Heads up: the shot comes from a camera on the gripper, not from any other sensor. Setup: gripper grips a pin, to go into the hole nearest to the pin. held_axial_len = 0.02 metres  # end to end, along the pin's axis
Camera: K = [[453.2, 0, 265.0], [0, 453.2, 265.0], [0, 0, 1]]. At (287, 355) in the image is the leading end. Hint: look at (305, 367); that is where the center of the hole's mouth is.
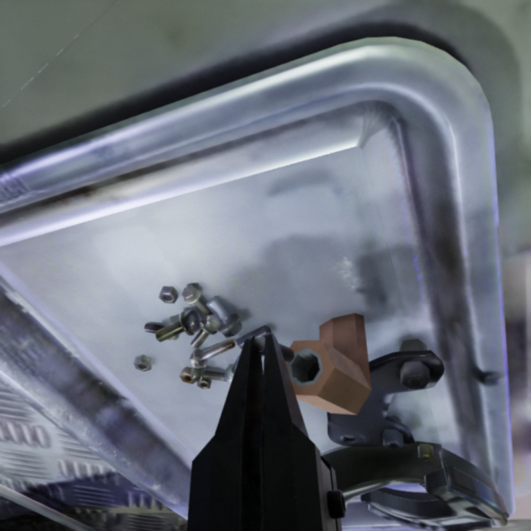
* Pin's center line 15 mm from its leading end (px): (266, 347)
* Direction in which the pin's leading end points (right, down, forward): [0.43, 0.31, 0.85]
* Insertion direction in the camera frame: [0.49, 0.41, 0.77]
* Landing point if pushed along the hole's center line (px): (294, 359)
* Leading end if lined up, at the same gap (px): (298, 363)
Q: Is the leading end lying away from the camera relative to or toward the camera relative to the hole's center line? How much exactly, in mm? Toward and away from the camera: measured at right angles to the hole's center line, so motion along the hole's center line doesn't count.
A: Away, 5 mm
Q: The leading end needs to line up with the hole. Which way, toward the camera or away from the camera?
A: Toward
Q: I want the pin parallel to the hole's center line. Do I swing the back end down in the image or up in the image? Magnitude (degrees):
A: Up, 4°
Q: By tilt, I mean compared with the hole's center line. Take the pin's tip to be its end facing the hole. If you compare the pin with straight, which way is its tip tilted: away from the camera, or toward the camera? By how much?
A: Away from the camera, 7 degrees
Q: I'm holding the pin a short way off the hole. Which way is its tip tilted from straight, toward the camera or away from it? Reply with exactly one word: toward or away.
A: away
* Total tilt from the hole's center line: 8°
